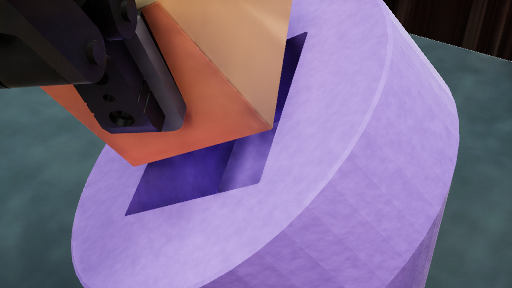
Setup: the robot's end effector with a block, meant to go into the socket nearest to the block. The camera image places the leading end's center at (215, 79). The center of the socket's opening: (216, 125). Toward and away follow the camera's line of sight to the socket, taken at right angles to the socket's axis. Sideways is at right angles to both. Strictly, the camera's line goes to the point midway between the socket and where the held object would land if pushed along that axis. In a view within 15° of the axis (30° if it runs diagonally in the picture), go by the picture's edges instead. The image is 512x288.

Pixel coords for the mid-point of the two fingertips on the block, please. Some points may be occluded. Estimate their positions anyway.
(168, 35)

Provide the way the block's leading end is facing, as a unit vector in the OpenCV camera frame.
[0.56, 0.54, 0.62]

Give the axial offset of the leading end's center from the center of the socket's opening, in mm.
7.1

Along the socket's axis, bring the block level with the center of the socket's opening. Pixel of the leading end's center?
(229, 94)

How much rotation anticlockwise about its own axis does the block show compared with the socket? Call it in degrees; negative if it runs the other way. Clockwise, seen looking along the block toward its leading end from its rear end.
4.1

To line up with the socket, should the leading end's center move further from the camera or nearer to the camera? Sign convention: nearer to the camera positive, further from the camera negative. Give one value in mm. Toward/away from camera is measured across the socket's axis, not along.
7.8

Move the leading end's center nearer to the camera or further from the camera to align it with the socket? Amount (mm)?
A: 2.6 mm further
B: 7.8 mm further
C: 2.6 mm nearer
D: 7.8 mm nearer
D

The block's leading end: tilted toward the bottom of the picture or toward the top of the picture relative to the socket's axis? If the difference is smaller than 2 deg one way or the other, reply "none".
none

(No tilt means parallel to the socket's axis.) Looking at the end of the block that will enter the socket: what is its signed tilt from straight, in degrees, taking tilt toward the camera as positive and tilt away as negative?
-8.2°

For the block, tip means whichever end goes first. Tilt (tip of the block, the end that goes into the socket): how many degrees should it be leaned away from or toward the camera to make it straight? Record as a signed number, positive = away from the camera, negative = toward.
-8.2°
